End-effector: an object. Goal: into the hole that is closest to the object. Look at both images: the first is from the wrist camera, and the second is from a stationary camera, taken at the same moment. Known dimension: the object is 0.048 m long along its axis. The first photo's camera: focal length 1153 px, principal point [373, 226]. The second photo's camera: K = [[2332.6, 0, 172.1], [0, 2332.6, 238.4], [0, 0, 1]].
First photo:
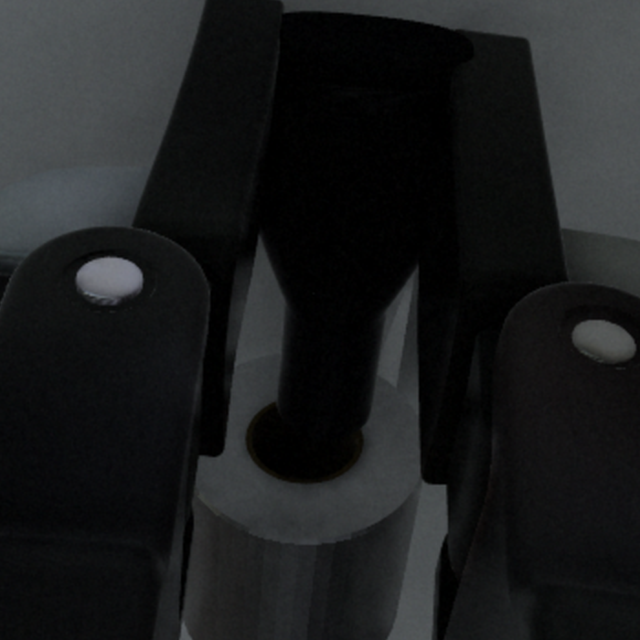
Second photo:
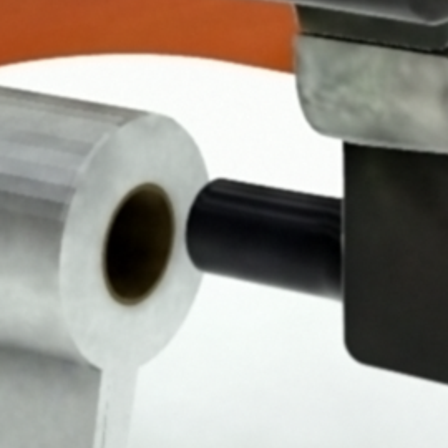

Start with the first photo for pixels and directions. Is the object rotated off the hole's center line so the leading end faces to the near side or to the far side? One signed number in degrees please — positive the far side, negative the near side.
+1
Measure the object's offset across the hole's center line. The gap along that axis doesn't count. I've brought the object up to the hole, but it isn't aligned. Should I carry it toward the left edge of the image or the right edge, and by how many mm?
The left edge, 1.9 mm
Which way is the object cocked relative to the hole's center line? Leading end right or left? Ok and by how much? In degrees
0°
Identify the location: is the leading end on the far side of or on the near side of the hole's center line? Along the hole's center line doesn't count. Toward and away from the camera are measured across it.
near side
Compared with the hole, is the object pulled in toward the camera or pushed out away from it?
Pulled in
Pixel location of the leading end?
[324, 405]
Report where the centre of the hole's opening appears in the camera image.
[304, 438]
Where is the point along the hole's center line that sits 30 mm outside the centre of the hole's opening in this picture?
[323, 248]
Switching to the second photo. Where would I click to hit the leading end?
[211, 224]
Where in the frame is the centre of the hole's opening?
[139, 244]
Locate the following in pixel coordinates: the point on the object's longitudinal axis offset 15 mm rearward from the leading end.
[327, 247]
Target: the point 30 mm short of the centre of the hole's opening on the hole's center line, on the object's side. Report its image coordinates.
[367, 292]
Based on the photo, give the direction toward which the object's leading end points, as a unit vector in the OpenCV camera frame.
[-0.81, -0.16, 0.56]
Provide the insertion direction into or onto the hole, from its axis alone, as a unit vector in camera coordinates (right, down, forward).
[-0.82, -0.17, 0.55]
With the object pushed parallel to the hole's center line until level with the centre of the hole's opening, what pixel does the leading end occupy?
[127, 208]
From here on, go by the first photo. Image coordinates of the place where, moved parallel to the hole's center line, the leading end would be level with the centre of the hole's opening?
[316, 471]
